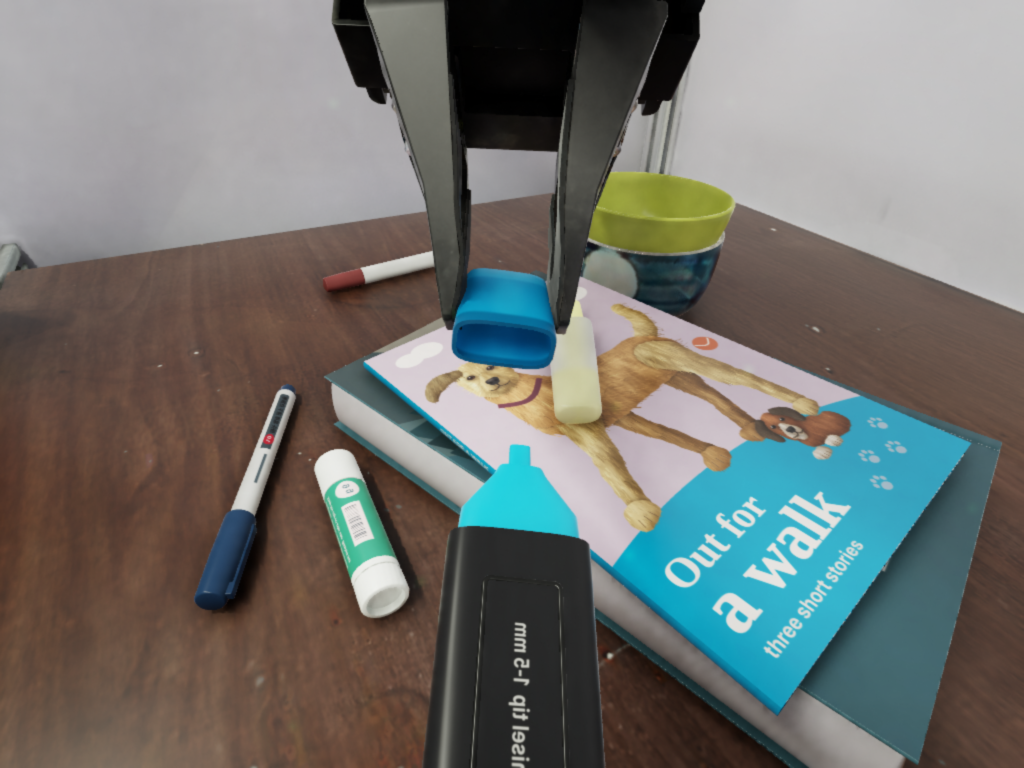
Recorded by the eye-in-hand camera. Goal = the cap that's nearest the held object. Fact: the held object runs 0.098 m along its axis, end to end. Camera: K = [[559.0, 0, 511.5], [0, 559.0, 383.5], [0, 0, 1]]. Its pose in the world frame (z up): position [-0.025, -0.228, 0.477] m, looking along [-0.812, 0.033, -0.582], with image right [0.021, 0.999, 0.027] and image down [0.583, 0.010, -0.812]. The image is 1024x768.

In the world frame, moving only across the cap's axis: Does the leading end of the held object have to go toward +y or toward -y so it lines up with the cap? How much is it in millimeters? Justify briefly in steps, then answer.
Move to the right ≈ -4.2 mm, along [0.03, 1.00, 0.02]
Move away from the viewer ≈ -7.7 mm, along [-0.02, 0.02, -1.00]
y: -4.2 × 1.0 + -7.7 × 0.02 = -4.4 mm
So: 4.4 mm -y
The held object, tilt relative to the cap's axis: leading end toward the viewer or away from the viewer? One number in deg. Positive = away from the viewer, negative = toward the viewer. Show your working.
If it were straight, the held object would be seen about 43° from end-on
It's seen about 51° from end-on
Its rear end leans 51 - 43 = 8° away from the viewer, so its leading end points toward the viewer
So: -8
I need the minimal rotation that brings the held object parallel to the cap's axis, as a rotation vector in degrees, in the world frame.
[0, -8, 1]
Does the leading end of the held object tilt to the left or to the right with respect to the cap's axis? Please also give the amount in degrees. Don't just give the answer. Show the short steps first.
Leading end at x=519, y=445
50 mm back along its center line: x=514, y=687
If it were straight, that would be at x=521, y=669
The difference has a component of 6.3 px to the left
At about 6.38 px/mm, that's 6.3 / 6.38 = 1.0 mm
Its rear end leans asin(1.0 / 50) = 1° that way, so its leading end points to the right
So: 1° right
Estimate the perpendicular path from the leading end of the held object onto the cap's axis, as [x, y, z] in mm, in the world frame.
[0.0, -4.3, 7.6]
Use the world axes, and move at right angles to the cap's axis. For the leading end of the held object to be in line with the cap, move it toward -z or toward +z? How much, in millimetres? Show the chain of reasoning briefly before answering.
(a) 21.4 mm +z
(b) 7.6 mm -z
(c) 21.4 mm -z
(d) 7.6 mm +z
Move to the right ≈ -4.2 mm, along [0.03, 1.00, 0.02]
Move away from the viewer ≈ -7.7 mm, along [-0.02, 0.02, -1.00]
z: -4.2 × 0.02 + -7.7 × -1.0 = 7.6 mm
So: d
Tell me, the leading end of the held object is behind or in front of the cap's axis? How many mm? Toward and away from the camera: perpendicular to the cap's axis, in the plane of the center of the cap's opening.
7.7 mm behind
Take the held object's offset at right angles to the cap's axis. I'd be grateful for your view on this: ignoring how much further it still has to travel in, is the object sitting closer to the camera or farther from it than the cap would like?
farther
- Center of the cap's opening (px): x=503, y=345
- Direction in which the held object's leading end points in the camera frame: [0.03, -0.70, 0.71]
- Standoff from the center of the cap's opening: 29.4 mm
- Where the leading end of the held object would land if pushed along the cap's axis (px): x=519, y=369
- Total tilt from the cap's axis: 8°
